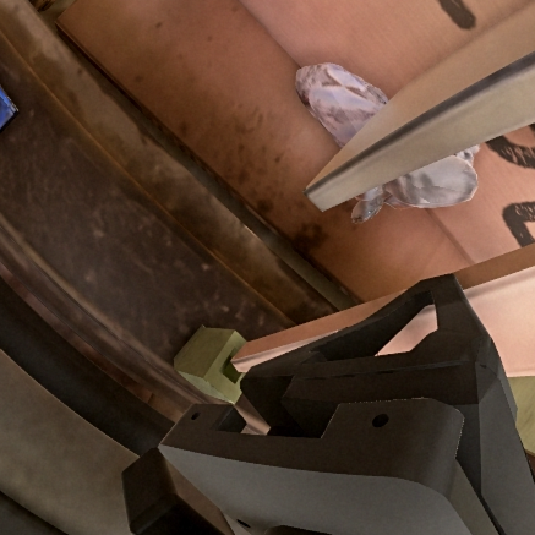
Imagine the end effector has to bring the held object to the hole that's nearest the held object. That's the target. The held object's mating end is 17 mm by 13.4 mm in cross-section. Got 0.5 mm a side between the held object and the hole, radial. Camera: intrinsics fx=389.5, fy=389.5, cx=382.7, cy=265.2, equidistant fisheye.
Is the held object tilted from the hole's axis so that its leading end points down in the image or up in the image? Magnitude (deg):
Down, 9°
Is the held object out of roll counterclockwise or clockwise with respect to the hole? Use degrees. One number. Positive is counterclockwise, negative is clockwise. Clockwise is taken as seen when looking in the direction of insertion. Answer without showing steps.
-14
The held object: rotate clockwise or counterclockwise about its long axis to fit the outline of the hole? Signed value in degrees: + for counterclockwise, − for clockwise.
14
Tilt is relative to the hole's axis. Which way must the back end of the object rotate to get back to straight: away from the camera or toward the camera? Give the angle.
Toward the camera, 4°
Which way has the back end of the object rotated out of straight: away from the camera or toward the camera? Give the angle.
Away from the camera, 4°
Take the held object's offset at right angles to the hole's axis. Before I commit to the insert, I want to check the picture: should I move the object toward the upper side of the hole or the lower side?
Move it toward the lower side in the picture.
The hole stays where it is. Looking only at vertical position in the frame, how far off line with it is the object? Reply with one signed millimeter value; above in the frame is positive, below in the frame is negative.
+5.9 mm
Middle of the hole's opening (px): (234, 365)
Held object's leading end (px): (242, 356)
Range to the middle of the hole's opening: 24.0 cm
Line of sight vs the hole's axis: 32°
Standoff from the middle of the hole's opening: 0.0055 m
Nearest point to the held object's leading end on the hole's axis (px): (239, 366)
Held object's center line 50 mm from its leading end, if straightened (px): (296, 364)
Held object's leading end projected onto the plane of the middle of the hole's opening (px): (237, 356)
